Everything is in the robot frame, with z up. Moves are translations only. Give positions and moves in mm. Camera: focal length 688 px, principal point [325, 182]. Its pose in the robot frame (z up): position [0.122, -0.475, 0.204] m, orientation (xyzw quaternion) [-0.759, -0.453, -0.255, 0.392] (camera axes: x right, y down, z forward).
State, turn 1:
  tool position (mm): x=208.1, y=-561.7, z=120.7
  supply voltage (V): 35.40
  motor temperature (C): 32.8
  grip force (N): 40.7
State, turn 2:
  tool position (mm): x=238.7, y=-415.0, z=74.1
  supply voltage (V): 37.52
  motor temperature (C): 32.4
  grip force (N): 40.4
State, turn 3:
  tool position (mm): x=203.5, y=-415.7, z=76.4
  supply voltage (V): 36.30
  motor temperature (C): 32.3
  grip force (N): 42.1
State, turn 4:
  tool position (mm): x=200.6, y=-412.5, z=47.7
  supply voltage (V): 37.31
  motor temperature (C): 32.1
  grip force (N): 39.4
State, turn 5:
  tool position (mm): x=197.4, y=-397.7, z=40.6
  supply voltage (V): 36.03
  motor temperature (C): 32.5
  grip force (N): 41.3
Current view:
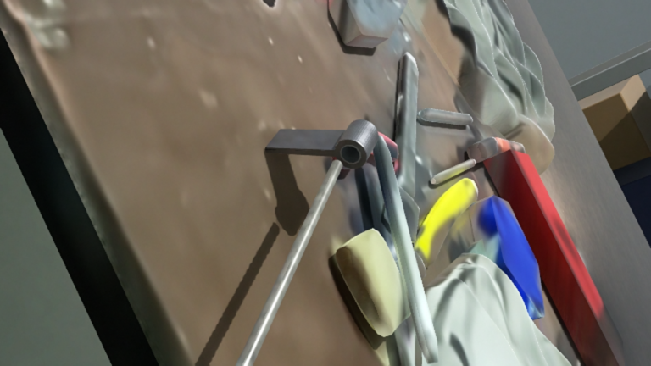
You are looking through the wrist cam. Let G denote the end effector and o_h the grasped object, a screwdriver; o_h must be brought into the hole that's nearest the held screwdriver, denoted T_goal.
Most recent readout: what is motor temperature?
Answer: 32.5 C
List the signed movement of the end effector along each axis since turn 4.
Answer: x=-3.2, y=14.8, z=-7.1
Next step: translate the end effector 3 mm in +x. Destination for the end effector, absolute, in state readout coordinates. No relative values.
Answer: x=200.4, y=-397.7, z=40.6
